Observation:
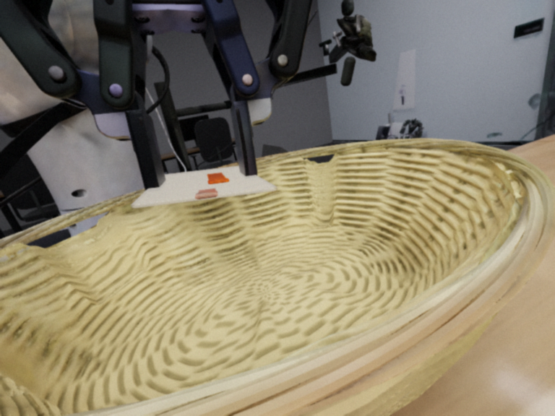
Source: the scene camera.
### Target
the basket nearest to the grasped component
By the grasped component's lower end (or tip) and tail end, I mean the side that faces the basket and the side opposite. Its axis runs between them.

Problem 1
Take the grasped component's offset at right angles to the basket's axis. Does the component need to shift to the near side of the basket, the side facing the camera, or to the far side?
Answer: near
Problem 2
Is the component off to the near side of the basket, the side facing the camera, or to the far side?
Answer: far
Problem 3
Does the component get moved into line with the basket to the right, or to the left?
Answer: right
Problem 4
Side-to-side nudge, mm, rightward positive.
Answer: 14.9 mm
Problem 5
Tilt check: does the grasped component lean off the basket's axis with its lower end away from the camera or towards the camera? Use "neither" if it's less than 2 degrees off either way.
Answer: towards
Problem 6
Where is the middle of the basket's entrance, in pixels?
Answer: [243, 199]
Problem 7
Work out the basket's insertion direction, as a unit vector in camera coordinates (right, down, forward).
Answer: [0.19, 0.92, 0.34]
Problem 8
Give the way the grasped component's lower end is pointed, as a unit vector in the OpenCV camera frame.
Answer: [0.08, 0.96, 0.27]
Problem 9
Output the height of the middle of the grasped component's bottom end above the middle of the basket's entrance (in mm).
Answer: 6.6 mm
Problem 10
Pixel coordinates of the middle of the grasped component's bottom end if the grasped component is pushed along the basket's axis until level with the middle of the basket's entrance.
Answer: [208, 193]
